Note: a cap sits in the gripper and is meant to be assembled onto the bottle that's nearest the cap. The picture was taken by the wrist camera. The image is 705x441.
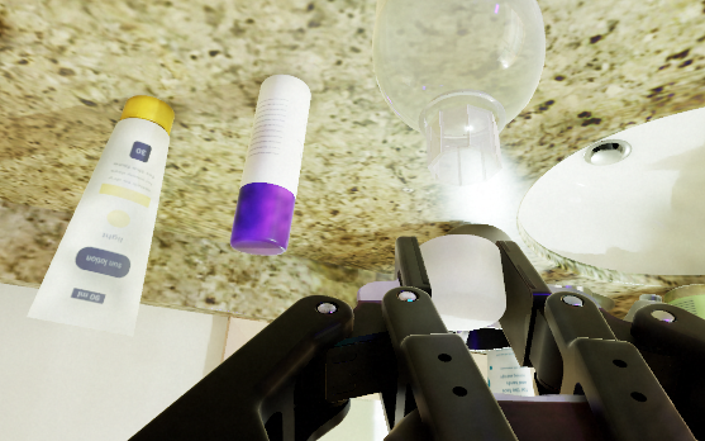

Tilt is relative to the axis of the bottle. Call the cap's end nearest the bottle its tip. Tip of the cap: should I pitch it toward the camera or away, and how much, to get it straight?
Toward, 7°

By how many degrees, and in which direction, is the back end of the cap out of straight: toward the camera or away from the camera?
7°, toward the camera

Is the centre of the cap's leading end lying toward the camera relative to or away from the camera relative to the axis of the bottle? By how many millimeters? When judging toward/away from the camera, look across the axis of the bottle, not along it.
away, 19 mm

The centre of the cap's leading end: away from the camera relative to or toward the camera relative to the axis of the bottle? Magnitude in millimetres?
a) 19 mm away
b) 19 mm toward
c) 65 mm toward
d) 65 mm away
a

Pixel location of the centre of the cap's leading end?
(455, 257)

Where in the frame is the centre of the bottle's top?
(464, 167)

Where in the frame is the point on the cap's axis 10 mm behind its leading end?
(458, 286)

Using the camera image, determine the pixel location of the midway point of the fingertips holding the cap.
(452, 265)

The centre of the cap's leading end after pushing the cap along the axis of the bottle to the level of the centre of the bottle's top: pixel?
(452, 199)

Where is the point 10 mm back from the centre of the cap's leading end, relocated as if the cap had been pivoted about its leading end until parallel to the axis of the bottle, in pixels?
(457, 287)

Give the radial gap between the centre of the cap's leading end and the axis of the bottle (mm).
20 mm

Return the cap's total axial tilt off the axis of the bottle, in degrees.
7°
